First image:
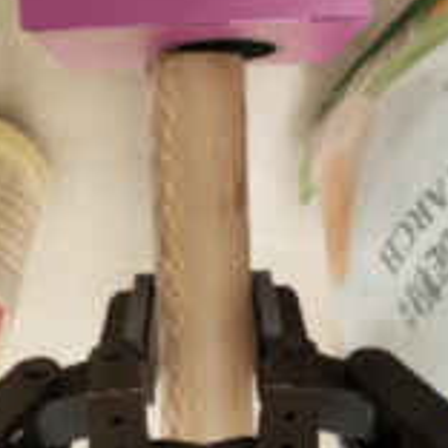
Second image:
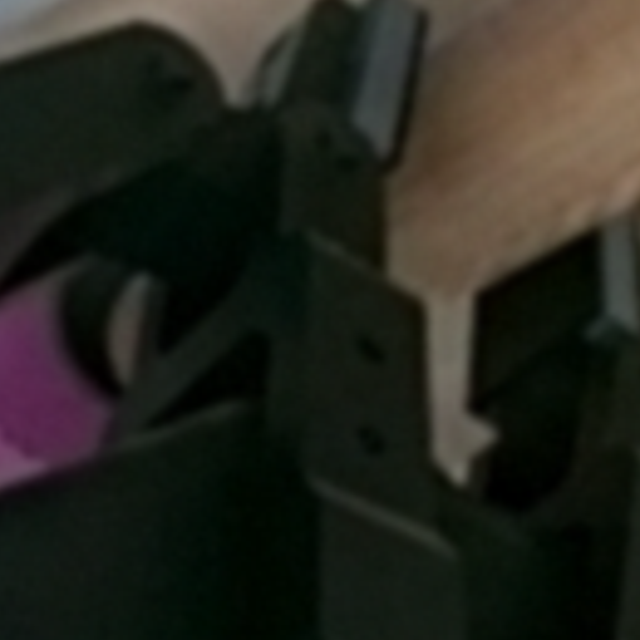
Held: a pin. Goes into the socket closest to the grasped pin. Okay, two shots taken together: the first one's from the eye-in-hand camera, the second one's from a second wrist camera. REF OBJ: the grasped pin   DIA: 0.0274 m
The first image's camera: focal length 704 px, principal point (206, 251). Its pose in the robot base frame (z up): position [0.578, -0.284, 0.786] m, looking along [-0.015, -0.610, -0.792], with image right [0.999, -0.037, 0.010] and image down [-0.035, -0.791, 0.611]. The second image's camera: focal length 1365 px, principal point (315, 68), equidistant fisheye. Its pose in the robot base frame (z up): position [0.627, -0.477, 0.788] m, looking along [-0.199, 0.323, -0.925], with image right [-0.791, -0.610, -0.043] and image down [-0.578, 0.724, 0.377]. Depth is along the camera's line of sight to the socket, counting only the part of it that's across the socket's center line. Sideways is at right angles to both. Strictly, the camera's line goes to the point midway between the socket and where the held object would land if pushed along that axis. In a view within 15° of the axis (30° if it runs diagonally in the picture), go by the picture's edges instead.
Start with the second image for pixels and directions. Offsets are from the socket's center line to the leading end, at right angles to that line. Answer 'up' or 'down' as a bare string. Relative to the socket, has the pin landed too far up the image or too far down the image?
down

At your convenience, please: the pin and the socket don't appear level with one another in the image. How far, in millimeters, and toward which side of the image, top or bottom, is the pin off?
Toward the bottom, 7 mm

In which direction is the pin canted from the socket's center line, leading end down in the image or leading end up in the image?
Down

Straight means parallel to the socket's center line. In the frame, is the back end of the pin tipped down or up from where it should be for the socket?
up

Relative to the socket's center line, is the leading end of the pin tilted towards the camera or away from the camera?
Towards

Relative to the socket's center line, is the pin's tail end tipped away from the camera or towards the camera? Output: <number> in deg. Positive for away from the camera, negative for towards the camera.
4

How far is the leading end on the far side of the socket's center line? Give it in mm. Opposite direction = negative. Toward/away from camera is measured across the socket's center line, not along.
3

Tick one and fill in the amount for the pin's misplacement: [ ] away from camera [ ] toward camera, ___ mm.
Away from camera, 3 mm
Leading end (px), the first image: (194, 57)
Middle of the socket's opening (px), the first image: (223, 51)
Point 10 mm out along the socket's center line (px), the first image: (225, 88)
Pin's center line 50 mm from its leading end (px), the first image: (201, 238)
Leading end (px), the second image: (182, 349)
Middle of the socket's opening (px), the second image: (142, 320)
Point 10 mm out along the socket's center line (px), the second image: (166, 305)
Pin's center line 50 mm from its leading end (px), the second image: (343, 245)
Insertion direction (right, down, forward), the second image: [-0.48, 0.39, 0.78]
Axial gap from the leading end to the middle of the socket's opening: 1 mm
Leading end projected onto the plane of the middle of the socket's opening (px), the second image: (179, 351)
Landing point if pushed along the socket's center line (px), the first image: (194, 52)
